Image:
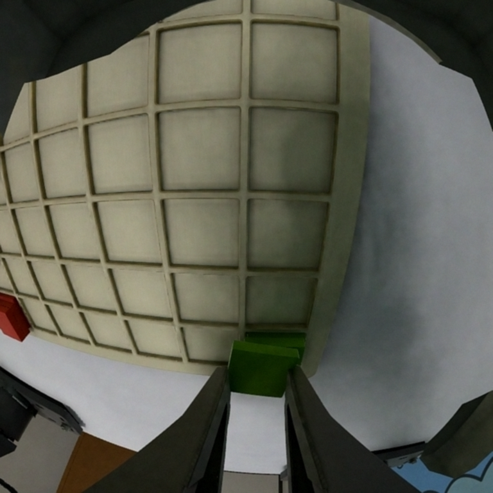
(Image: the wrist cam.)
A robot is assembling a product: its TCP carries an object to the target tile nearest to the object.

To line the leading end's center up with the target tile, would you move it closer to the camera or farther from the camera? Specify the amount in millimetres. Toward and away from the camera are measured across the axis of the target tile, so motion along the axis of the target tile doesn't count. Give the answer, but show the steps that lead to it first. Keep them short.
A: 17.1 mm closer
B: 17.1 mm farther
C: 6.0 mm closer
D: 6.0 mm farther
Leading end at [259, 367], target tile at [272, 365]
Gap along the axis ≈ 5.3 mm
Pushed straight on, it lands at [259, 357]
Its miss has a component of 8.3 px closer to the camera
Scale that way ≈ 1.38 px/mm
Offset = 8.3 / 1.38 = 6.0 mm
Answer: D
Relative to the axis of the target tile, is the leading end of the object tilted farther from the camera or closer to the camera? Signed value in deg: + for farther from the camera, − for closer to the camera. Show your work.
Leading end at [259, 367]
10 mm back along its center line: [259, 385]
If it were straight, that would be at [258, 387]
The difference has a component of 2.0 px closer to the camera
At about 1.33 px/mm, that's 2.0 / 1.33 = 1.5 mm
Its rear end leans asin(1.5 / 10) = 9° that way, so its leading end points farther from the camera
Answer: 9
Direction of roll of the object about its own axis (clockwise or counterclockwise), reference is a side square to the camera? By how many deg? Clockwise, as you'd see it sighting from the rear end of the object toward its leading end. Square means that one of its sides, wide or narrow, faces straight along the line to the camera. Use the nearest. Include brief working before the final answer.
Across its leading end, its midline runs from [228, 362] to [289, 370]
Square to the camera, that would run from [228, 366] to [290, 366]
So it's rolled about 12° clockwise
Answer: 12 degrees clockwise
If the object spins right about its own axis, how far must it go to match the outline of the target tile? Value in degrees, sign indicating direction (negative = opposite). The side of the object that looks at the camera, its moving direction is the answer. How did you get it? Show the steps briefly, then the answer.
Across its leading end, its midline runs from [228, 362] to [289, 370]
Matched to the target tile, that would run from [228, 366] to [290, 366]
So it's rolled about 10° right
Answer: -10
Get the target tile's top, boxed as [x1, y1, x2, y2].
[243, 346, 305, 380]
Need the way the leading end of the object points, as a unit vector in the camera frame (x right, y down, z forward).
[0.04, -0.30, 0.95]
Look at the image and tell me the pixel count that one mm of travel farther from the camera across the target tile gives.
1.3
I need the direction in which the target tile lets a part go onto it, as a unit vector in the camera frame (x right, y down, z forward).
[0.05, -0.44, 0.89]
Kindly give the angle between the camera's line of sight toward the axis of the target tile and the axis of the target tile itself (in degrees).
54
